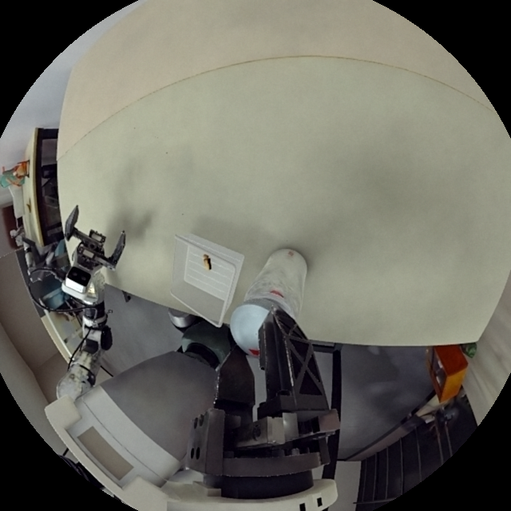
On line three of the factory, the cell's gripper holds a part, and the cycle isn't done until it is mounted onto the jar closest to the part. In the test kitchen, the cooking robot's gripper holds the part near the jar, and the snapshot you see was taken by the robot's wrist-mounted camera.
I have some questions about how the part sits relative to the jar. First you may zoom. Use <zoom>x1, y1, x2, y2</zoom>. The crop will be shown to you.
<zoom>220, 280, 320, 380</zoom>
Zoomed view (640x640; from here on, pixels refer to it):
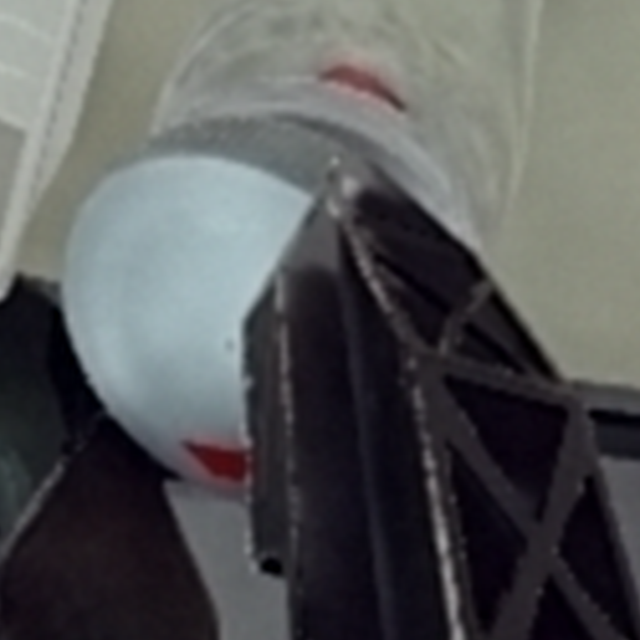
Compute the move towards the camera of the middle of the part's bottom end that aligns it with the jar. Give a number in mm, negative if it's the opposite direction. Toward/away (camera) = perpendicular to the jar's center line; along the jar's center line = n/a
2.2
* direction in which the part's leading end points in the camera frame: [0.50, -0.15, 0.85]
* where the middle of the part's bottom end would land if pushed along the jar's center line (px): [285, 270]
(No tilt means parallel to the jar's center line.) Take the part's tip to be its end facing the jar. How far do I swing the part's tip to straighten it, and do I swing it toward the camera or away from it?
5°, toward the camera
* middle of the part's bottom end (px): [269, 308]
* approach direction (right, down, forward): [0.30, -0.33, 0.90]
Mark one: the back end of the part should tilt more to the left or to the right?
right
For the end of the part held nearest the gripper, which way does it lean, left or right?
left
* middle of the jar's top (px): [292, 259]
